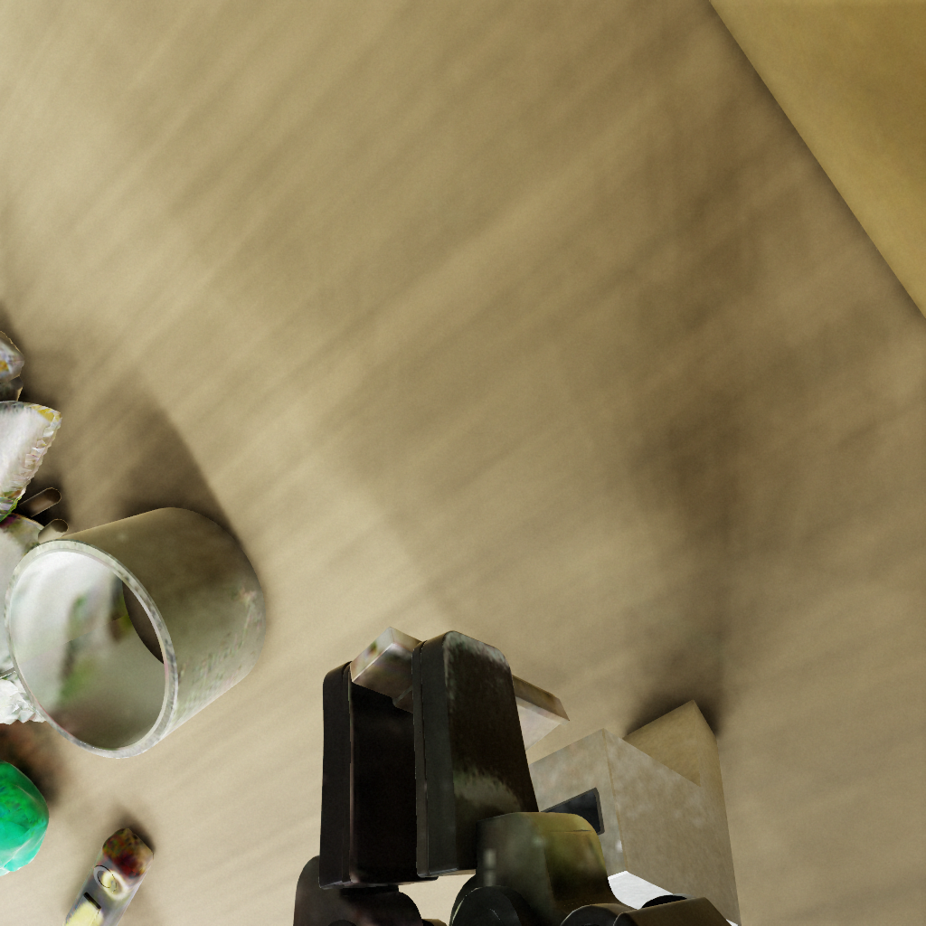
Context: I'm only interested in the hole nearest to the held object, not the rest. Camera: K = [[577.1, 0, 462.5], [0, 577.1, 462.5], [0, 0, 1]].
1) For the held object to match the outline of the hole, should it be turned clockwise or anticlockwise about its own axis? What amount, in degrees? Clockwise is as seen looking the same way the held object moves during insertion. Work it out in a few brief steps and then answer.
Across its leading end, its midline runs from (518, 745) to (564, 707)
Matched to the hole, that would run from (517, 737) to (566, 715)
So it's rolled about 14° anticlockwise
Answer: clockwise, 14 degrees
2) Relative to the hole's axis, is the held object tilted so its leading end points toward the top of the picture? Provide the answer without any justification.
yes
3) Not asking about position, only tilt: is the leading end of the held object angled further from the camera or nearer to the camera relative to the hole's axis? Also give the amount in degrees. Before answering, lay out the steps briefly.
If it were straight, the held object would be seen about 49° from end-on
It's seen about 38° from end-on
Its back end leans 49 - 38 = 11° nearer to the camera, so its leading end points further from the camera
Answer: further, 11 degrees
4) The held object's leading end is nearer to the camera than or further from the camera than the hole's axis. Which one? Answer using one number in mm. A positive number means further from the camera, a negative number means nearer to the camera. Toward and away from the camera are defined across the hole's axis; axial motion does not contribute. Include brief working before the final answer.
Leading end at (541, 726), hole at (569, 821)
Gap along the axis ≈ 11.0 mm
Pushed straight in, it lands at (572, 744)
Its miss has a component of 24.2 px further from the camera
Scale that way ≈ 3.26 px/mm
Offset = 24.2 / 3.26 = 7.4 mm
Answer: 7.4
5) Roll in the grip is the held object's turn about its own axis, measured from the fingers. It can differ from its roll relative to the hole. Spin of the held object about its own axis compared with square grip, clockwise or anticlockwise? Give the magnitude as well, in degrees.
anticlockwise, 16 degrees
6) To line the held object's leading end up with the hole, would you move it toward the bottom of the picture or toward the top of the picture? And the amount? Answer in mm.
down, 15.0 mm
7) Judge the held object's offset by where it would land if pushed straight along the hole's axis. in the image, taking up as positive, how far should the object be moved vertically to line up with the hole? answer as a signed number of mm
-15.0 mm
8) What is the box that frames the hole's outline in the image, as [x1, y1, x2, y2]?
[542, 791, 599, 848]
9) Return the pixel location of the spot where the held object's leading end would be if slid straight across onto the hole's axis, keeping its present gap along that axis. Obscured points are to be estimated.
(535, 804)
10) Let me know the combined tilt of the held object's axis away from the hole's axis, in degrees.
11 degrees
